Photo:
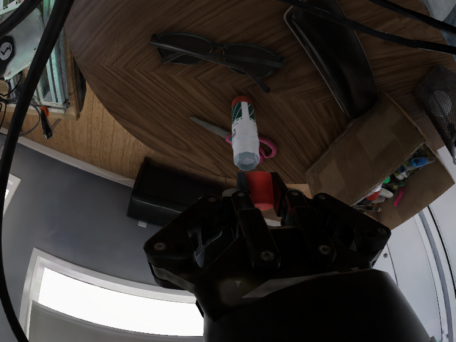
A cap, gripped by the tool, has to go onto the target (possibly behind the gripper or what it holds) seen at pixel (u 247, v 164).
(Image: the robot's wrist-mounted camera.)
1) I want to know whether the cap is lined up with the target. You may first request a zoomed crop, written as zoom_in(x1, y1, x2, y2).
zoom_in(200, 130, 300, 230)
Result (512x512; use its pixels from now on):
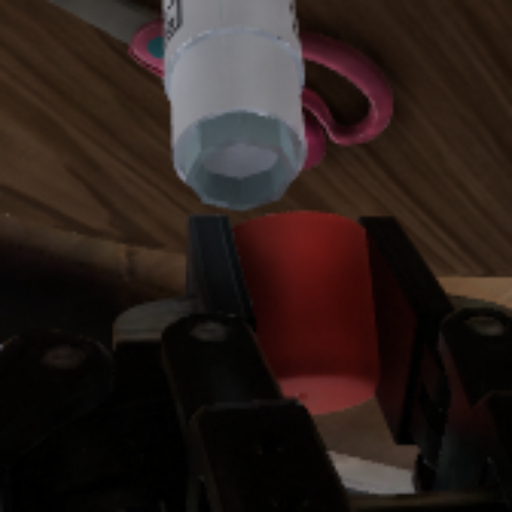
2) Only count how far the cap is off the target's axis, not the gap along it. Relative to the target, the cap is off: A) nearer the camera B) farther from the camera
B
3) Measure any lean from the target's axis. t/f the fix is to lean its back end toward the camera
true
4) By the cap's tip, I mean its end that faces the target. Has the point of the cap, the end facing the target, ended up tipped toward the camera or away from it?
Toward the camera
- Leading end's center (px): [291, 245]
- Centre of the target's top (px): [241, 175]
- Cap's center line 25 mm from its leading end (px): [302, 388]
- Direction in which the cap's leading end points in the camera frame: [-0.02, -0.89, 0.45]
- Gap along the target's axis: 11 mm
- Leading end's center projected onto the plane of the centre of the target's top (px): [286, 196]
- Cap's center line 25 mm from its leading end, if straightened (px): [303, 373]
